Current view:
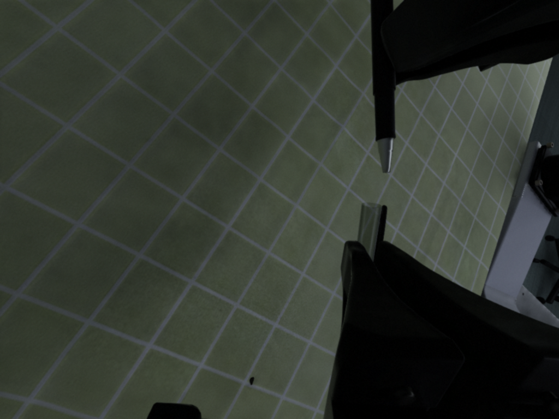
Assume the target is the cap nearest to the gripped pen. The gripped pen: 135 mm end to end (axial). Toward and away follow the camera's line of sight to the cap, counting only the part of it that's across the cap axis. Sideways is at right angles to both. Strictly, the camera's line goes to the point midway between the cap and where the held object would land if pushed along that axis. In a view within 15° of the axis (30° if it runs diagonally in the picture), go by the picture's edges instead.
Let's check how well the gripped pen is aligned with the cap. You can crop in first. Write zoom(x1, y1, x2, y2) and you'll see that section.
zoom(330, 100, 460, 230)
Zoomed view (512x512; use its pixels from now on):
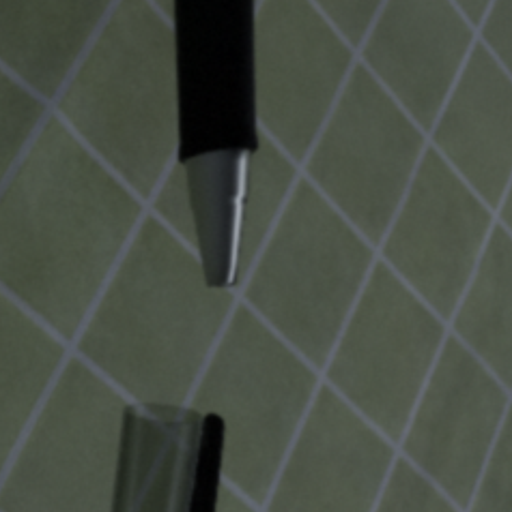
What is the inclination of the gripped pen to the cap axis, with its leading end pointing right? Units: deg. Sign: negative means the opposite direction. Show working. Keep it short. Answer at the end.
Leading end at (221, 286)
20 mm back along its center line: (216, 116)
If it were straight, that would be at (248, 109)
The difference has a component of 31.2 px left
At about 9.66 px/mm, that's 31.2 / 9.66 = 3.2 mm
Its back end leans asin(3.2 / 20) = 9° that way, so its leading end points right
So: 9
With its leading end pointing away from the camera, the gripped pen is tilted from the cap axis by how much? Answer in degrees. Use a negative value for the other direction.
-9
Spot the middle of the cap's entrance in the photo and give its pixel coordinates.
(162, 412)
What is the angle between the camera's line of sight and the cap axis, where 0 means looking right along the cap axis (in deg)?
76 degrees
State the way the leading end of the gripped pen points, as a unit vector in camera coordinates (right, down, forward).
[0.07, 0.99, 0.08]
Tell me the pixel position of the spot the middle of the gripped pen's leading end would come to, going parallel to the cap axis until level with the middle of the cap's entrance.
(199, 423)
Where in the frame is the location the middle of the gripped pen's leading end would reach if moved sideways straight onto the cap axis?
(181, 281)
